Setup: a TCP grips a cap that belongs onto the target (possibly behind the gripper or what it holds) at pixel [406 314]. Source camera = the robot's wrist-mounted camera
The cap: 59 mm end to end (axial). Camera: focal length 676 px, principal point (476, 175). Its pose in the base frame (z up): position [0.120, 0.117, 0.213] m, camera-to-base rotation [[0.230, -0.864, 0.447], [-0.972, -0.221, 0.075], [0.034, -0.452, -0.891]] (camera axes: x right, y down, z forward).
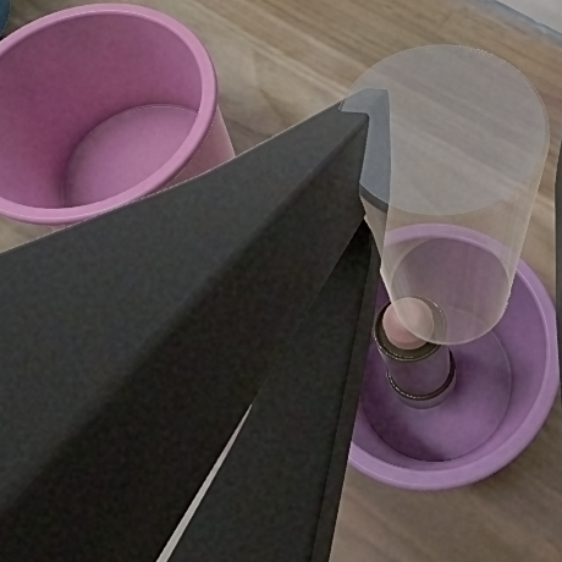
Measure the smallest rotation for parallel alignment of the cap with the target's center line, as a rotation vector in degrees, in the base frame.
[-1, 3, 0]
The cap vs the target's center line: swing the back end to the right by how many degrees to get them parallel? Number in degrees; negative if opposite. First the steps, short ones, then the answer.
Leading end at (450, 288)
50 mm back along its center line: (451, 166)
If it were straight, that would be at (450, 144)
The difference has a component of 1.4 px to the right
At about 9.59 px/mm, that's 1.4 / 9.59 = 0.1 mm
Its back end leans asin(0.1 / 50) = 0° that way
=> 0
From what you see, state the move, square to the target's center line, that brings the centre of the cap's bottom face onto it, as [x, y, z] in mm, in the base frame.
[0.1, 9.3, 0.0]
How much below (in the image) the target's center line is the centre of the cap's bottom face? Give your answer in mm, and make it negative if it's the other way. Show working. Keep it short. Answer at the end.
Leading end at (450, 288), target at (406, 314)
Gap along the axis ≈ 24.8 mm
Pushed straight on, it lands at (450, 325)
Its miss has a component of 10.7 px toward the bottom of the picture
Scale that way ≈ 4.84 px/mm
Offset = 10.7 / 4.84 = 2.2 mm
=> 2.2
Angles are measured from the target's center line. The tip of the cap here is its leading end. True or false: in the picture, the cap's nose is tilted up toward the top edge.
True
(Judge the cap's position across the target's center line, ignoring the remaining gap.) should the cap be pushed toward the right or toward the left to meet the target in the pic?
toward the left
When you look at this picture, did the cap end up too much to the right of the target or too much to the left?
right
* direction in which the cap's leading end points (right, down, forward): [-0.04, 0.41, 0.91]
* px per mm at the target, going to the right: 4.9
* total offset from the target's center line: 9.3 mm
